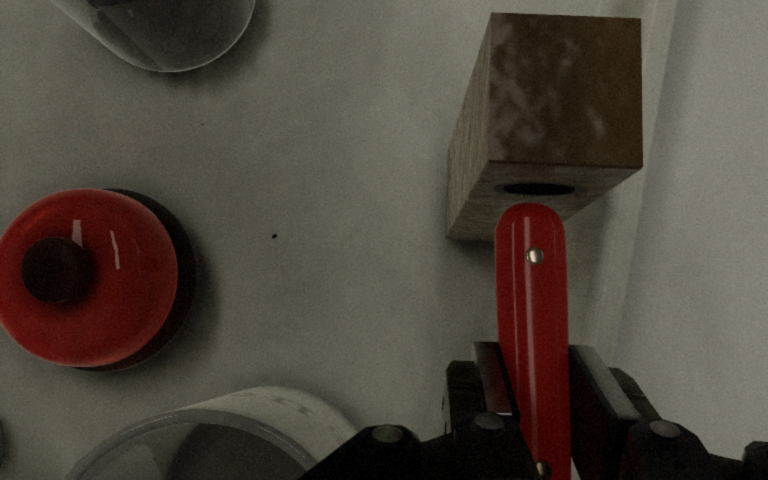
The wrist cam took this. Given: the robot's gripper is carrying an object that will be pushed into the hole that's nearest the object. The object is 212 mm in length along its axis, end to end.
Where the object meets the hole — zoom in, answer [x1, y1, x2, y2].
[390, 100, 690, 400]
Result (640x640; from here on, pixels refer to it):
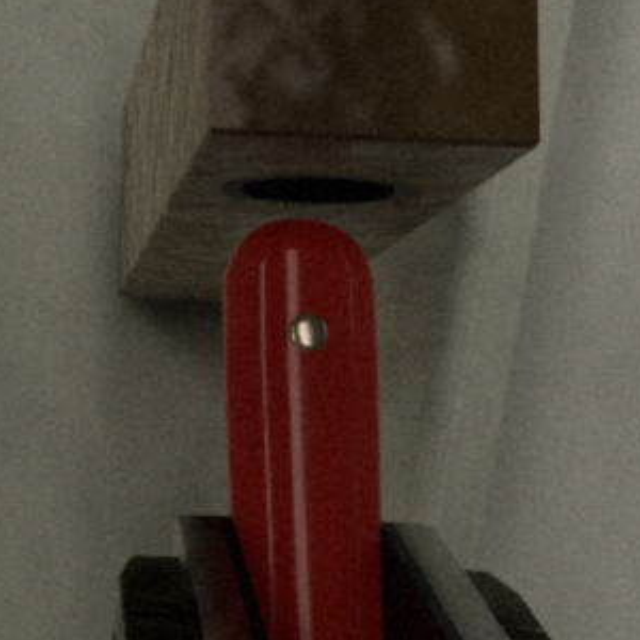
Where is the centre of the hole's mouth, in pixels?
(317, 190)
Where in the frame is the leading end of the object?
(296, 221)
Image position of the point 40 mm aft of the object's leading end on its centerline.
(306, 554)
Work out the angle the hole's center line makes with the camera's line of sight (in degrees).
77 deg
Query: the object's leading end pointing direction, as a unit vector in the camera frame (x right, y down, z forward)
[0.04, -0.95, 0.31]
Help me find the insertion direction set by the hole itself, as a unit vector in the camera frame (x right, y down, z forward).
[0.05, -0.99, 0.15]
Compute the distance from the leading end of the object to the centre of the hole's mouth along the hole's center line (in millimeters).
5 mm
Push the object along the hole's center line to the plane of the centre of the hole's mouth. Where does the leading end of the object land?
(296, 184)
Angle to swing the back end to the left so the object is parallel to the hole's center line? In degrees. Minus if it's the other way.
2
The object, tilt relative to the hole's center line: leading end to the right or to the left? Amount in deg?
left, 2 deg
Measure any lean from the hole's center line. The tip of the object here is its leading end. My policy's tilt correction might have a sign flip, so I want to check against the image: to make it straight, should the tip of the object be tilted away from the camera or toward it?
The tip should be tilted toward the camera.
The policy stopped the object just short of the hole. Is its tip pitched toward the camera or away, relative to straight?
Its tip is pitched away from the camera.
